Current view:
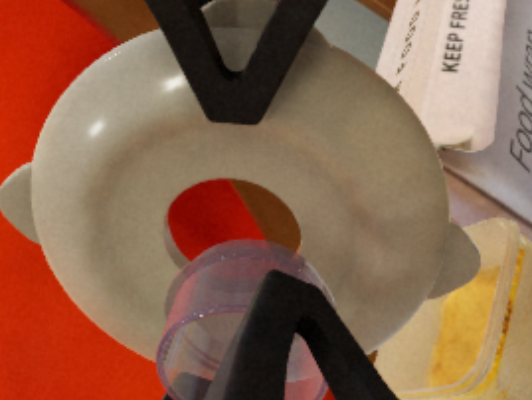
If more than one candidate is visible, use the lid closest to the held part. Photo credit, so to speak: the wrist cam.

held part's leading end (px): (253, 298)
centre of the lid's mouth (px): (228, 251)
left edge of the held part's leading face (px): (181, 284)
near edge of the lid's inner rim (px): (254, 119)
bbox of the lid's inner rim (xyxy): [88, 116, 375, 354]
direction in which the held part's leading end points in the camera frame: [0.06, -0.53, 0.85]
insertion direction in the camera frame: [0.07, -0.54, 0.84]
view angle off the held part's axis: 40°
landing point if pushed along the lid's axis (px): (262, 246)

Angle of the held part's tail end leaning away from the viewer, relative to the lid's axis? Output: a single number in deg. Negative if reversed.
-1

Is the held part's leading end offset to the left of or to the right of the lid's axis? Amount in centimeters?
0.98 cm right

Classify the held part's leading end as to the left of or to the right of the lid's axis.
right

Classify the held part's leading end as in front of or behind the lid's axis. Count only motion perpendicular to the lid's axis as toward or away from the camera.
in front

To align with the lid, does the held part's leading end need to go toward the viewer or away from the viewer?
away
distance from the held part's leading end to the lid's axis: 1.07 cm
